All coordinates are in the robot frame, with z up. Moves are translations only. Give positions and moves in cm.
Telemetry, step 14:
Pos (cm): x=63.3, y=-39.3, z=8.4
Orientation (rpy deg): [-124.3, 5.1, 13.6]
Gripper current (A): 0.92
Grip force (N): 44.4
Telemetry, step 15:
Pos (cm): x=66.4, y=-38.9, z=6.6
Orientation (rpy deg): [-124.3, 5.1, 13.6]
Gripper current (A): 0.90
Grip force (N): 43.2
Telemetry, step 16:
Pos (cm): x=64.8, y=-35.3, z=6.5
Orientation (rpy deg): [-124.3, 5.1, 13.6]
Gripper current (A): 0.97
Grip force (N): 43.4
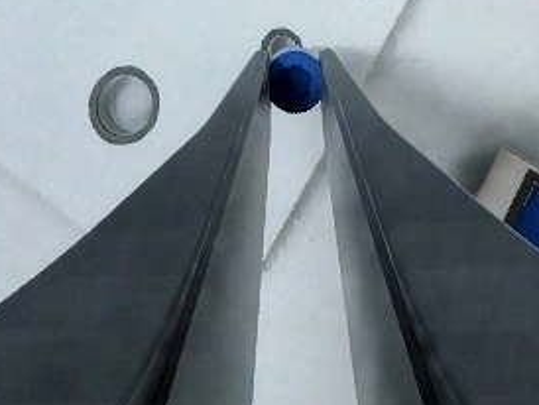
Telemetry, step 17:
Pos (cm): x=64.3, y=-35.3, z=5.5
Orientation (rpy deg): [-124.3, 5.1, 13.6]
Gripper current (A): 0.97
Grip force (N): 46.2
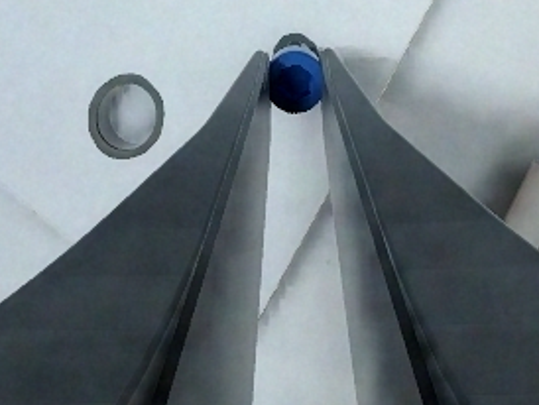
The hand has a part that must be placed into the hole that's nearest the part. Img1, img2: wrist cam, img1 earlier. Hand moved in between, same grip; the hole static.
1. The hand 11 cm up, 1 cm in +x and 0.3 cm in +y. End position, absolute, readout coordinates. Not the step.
x=65.3, y=-35.0, z=16.5
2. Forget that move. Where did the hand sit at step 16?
x=64.8, y=-35.3, z=6.5
